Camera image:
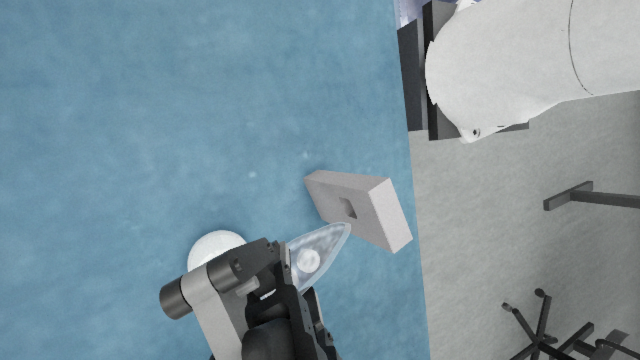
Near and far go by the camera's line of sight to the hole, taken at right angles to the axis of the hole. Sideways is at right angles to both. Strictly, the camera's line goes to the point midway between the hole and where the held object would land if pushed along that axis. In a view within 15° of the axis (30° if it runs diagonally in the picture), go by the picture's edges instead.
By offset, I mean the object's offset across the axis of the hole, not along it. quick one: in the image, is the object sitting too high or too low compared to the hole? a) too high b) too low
b
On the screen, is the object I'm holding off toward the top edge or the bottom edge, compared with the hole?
bottom
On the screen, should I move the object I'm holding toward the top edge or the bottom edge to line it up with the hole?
top
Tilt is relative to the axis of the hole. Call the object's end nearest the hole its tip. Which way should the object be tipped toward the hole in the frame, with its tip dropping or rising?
dropping
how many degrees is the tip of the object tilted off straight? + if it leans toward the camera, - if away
-5°
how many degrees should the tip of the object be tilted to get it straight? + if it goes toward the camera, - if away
+5°
